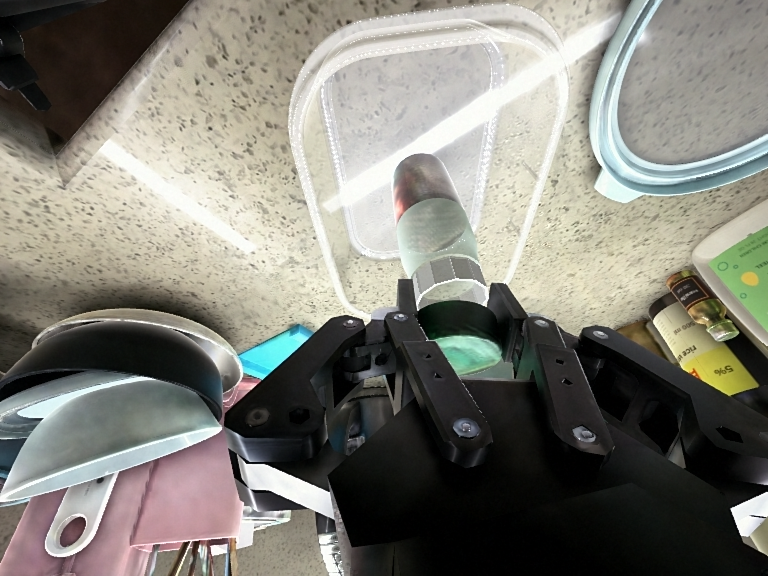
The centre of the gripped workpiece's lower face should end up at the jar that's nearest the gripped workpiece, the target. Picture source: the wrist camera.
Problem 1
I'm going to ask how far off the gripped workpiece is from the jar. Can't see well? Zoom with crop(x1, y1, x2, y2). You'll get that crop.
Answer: crop(390, 210, 560, 380)
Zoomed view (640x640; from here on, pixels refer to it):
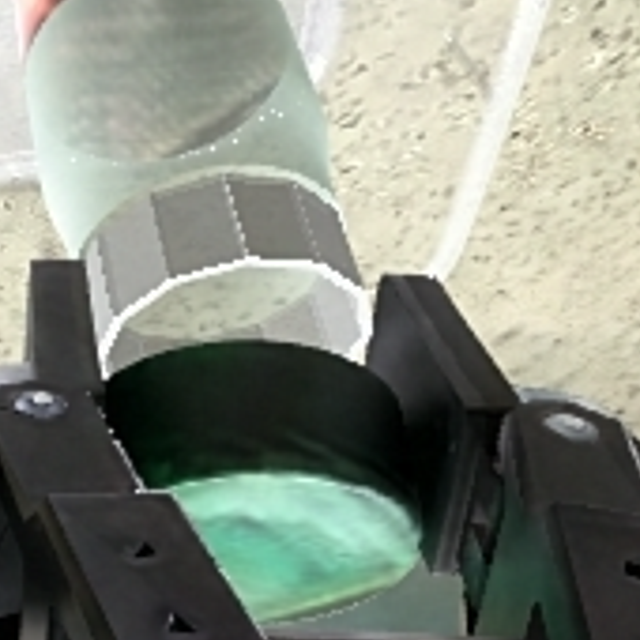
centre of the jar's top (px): (232, 348)
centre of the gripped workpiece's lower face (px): (233, 433)
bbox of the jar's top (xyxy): [95, 257, 371, 425]
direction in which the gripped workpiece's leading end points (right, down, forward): [0.04, -0.79, 0.61]
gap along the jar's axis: 0.0104 m
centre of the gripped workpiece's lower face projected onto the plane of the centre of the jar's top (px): (215, 366)
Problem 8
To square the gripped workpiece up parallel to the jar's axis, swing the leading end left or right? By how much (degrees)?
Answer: left, 8 degrees
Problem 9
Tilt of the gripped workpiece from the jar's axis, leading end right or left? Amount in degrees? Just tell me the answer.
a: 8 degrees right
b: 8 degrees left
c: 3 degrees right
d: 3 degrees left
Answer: a
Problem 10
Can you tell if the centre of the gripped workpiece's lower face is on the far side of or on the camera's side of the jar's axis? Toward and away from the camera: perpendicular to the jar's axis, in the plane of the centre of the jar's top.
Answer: far side
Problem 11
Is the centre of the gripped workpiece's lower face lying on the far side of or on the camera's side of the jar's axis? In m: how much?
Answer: far side, 0.0031 m
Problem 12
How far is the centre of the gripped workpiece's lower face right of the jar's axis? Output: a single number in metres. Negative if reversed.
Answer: -0.0027
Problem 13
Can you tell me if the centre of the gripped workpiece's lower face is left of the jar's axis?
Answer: yes
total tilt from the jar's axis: 8 degrees
